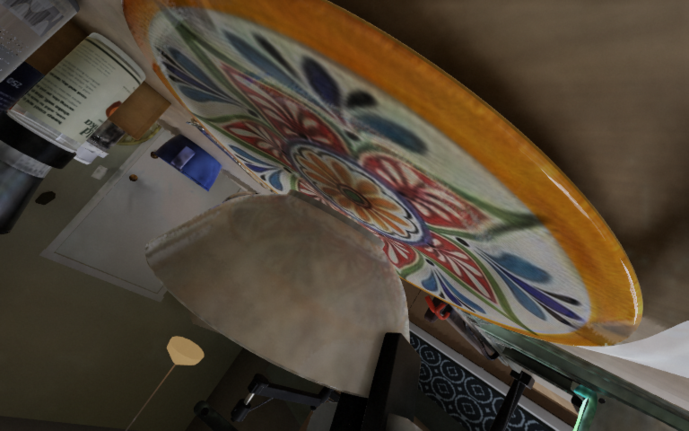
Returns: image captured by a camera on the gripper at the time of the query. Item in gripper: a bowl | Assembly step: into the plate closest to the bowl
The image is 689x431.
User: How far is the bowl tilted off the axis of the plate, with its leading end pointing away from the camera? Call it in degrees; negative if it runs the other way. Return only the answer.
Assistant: -4.5

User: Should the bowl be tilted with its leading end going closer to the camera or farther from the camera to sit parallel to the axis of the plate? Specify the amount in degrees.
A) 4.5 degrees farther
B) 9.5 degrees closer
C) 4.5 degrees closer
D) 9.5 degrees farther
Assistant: A

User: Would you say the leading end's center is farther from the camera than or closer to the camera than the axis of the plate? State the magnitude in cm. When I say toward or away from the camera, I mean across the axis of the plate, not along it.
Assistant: Can't tell exactly from this view: probably between 2.0 cm closer and 0.7 cm closer. A closer look or another angle would help.

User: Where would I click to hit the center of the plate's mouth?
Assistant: [344, 210]

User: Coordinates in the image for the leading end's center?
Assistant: [336, 218]

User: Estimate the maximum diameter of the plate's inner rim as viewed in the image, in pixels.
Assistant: 463

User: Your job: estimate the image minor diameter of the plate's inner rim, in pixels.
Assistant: 121

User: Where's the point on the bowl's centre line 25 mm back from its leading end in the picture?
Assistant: [314, 257]

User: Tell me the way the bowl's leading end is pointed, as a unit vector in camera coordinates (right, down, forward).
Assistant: [0.50, -0.86, 0.12]

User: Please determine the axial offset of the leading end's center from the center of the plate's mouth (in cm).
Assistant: 0.9

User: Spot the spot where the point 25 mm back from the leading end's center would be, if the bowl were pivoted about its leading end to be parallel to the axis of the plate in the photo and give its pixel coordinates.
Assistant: [310, 255]

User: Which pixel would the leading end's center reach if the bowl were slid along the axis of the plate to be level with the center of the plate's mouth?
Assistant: [346, 204]

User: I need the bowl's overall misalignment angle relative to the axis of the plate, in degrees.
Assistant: 6.6
